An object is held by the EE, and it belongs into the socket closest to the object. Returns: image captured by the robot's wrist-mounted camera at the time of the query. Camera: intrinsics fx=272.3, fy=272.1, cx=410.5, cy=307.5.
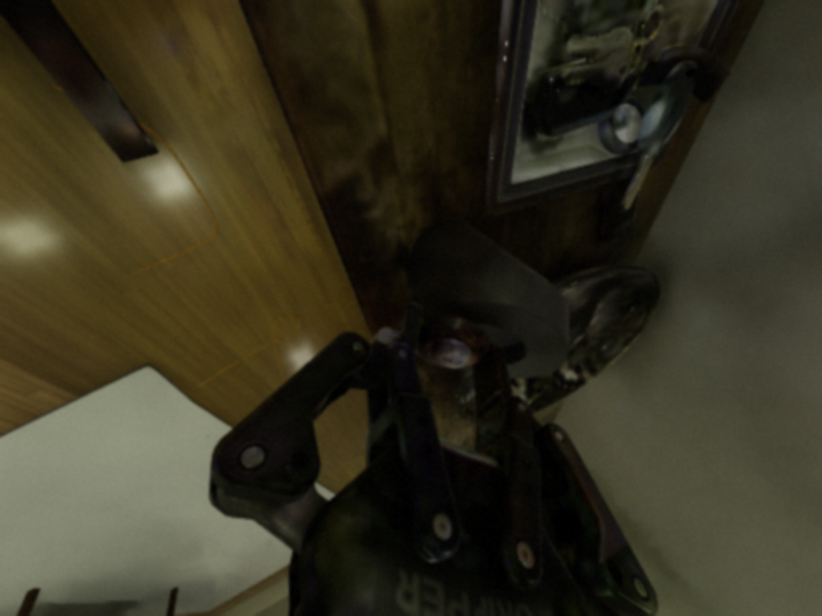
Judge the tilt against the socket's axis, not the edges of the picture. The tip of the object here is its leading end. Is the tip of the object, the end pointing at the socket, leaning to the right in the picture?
No
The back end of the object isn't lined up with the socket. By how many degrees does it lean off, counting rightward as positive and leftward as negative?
+4°
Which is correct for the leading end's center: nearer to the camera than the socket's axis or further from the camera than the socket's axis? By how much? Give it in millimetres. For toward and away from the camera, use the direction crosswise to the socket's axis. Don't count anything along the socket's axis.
22.7 mm nearer
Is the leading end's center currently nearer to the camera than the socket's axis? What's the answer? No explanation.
Yes
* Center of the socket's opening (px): (483, 346)
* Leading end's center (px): (450, 322)
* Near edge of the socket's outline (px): (491, 325)
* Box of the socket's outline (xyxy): [444, 323, 526, 365]
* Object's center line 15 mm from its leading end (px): (445, 344)
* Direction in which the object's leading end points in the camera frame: [0.23, -0.80, 0.56]
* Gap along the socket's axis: 2.2 mm
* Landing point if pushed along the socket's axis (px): (450, 319)
